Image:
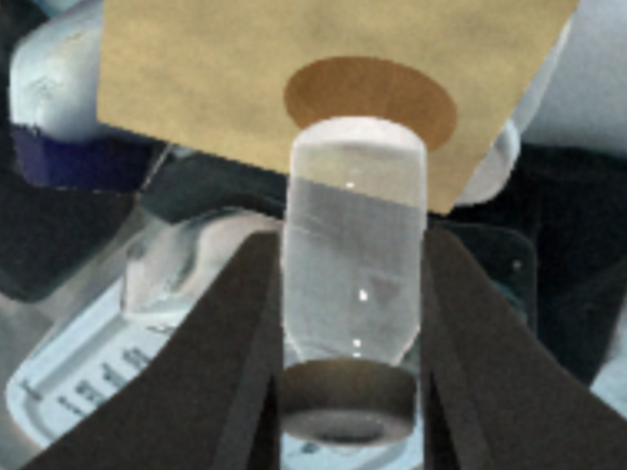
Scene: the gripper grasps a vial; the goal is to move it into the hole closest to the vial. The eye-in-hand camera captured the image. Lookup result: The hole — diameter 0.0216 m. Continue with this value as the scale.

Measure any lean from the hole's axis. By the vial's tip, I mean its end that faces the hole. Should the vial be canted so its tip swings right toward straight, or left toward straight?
Right
